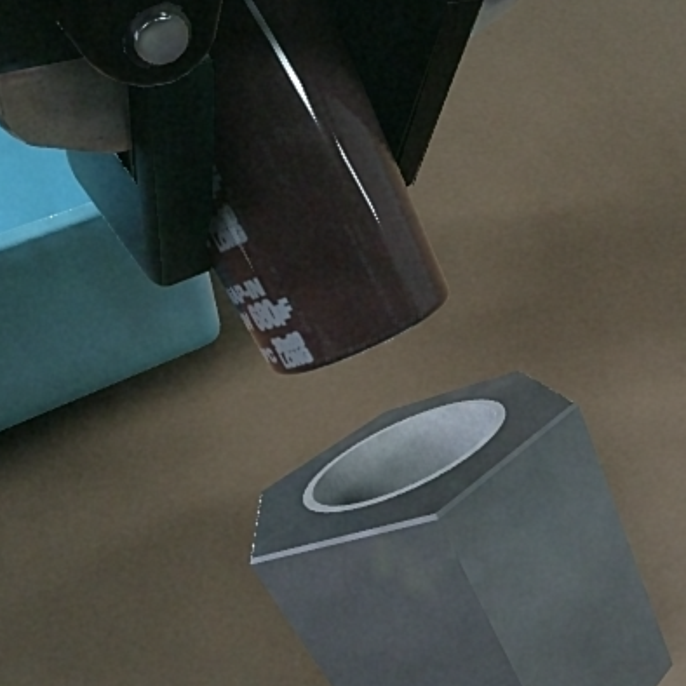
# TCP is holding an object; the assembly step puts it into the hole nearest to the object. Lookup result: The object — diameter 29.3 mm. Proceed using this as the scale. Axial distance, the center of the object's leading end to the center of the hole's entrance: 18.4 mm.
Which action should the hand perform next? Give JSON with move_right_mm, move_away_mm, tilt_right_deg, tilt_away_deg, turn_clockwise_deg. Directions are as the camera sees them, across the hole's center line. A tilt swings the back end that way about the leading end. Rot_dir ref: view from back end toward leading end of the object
{"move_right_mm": -2.5, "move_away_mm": -3.0, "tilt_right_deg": 0, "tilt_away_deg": 1, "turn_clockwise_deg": 0}
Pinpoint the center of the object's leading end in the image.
(364, 334)
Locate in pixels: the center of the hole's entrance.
(404, 450)
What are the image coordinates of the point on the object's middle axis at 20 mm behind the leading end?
(298, 200)
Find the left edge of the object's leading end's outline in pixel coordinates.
(275, 374)
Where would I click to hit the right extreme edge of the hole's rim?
(493, 408)
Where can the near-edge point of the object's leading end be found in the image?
(373, 349)
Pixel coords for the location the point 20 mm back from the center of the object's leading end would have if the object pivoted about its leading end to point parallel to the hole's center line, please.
(298, 200)
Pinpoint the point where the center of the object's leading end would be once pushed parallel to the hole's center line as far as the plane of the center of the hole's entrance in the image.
(415, 439)
